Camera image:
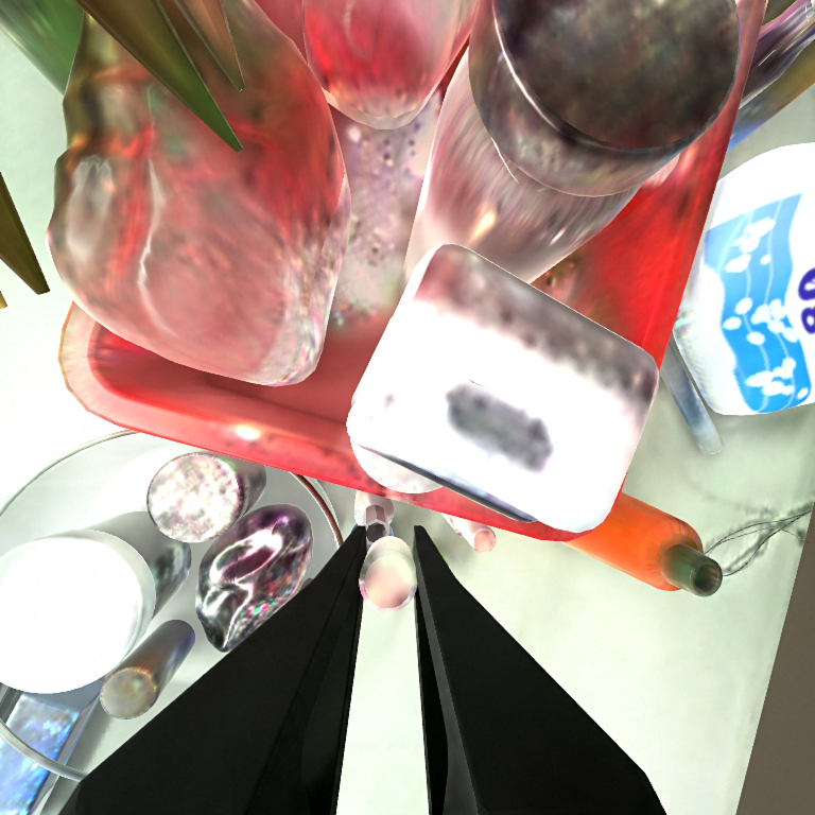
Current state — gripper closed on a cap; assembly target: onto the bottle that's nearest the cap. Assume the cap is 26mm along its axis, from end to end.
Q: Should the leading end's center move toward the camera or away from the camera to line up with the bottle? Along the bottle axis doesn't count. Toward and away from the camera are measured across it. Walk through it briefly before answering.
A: Leading end at (389, 560), bottle at (376, 532)
Gap along the axis ≈ 32.0 mm
Pushed straight on, it lands at (383, 527)
Its miss has a component of 4.2 px toward the camera
Scale that way ≈ 2.15 px/mm
Offset = 4.2 / 2.15 = 2.0 mm
=> away

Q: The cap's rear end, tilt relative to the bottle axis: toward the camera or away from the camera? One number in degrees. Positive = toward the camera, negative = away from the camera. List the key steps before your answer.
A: Leading end at (389, 560)
20 mm back along its center line: (388, 575)
If it were straight, that would be at (394, 592)
The difference has a component of 16.4 px toward the camera
At about 3.32 px/mm, that's 16.4 / 3.32 = 4.9 mm
Its rear end leans asin(4.9 / 20) = 14° that way, so its leading end points away from the camera
=> +14

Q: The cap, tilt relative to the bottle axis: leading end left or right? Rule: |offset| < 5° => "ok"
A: ok
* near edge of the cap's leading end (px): (386, 535)
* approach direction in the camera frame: [-0.14, 0.01, 0.99]
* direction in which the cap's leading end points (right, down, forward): [-0.05, 0.25, 0.97]
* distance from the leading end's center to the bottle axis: 4.3 mm
